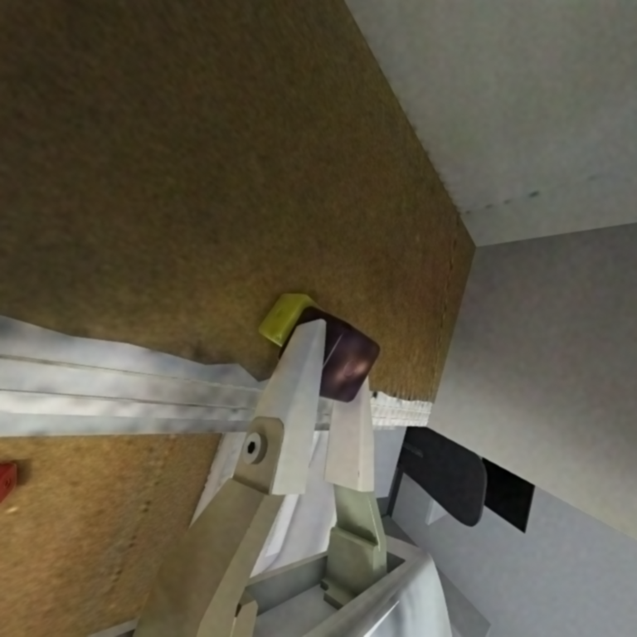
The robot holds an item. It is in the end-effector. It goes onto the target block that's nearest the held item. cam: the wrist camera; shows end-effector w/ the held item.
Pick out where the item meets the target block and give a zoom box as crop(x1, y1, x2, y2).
crop(220, 290, 370, 440)
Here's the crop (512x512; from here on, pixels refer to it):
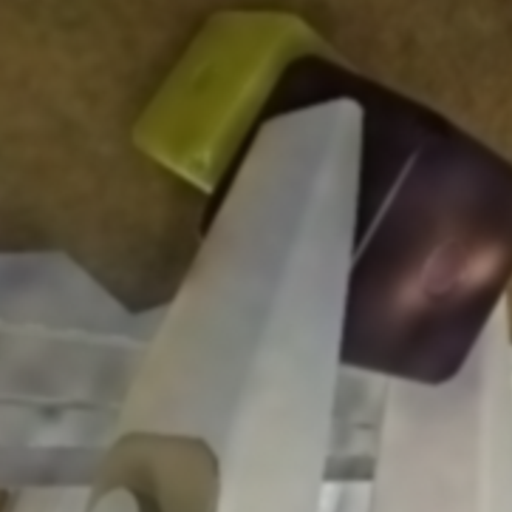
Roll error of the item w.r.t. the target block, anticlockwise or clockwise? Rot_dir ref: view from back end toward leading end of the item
anticlockwise
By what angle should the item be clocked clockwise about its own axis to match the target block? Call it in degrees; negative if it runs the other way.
+8.6
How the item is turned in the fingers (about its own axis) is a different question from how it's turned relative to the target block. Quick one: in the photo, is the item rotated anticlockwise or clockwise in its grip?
It's rotated anticlockwise in its grip.
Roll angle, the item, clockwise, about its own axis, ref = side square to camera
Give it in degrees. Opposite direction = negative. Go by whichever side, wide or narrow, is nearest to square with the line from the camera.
-7.4
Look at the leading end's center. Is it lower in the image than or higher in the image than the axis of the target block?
lower
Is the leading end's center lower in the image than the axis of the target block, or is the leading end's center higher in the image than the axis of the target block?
lower
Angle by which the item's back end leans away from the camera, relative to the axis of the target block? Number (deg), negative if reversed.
+4.8
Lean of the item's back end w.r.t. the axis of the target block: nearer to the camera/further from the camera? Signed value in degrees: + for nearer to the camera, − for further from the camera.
-4.8
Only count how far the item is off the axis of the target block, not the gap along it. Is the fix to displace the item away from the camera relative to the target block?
Yes
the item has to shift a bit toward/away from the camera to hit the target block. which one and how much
away, 2.1 mm
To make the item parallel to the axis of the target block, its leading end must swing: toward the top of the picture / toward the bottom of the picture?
down
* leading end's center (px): (310, 170)
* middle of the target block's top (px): (308, 136)
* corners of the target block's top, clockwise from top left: (294, 11), (403, 111), (321, 253), (191, 167)
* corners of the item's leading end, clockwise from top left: (291, 43), (414, 123), (326, 277), (184, 227)
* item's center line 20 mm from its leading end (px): (378, 220)
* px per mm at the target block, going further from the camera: 4.4
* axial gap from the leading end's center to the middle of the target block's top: 7.3 mm
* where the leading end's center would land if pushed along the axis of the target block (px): (290, 163)
